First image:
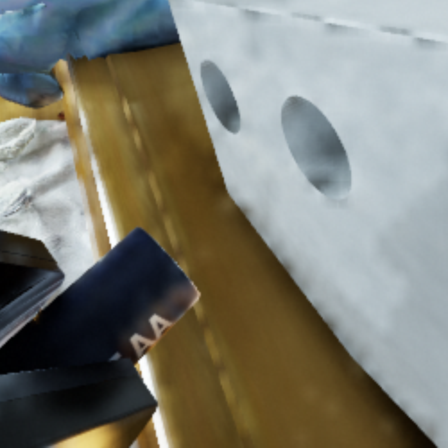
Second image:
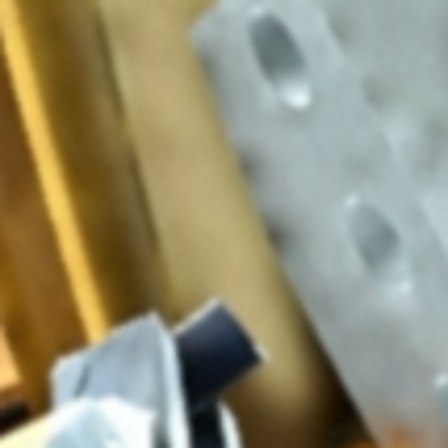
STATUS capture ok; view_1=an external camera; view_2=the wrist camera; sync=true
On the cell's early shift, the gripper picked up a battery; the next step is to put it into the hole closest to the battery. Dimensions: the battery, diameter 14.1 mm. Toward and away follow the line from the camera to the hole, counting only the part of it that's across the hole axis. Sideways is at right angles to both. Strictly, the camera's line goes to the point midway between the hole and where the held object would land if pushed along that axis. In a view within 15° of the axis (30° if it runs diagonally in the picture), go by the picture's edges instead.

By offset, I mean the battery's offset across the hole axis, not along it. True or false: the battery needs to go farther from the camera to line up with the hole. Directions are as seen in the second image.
False
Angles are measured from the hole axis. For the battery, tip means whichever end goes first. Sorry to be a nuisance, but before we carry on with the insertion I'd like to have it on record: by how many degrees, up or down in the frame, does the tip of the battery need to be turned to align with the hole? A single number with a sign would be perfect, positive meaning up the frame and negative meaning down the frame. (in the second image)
-6°
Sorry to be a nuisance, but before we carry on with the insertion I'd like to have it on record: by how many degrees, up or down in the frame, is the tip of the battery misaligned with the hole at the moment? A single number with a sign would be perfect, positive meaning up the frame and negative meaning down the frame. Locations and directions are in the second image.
+6°
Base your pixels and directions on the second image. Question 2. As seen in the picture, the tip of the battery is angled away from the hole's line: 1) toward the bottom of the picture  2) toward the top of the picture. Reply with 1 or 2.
2
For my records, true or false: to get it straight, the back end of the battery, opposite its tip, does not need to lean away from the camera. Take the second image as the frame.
True
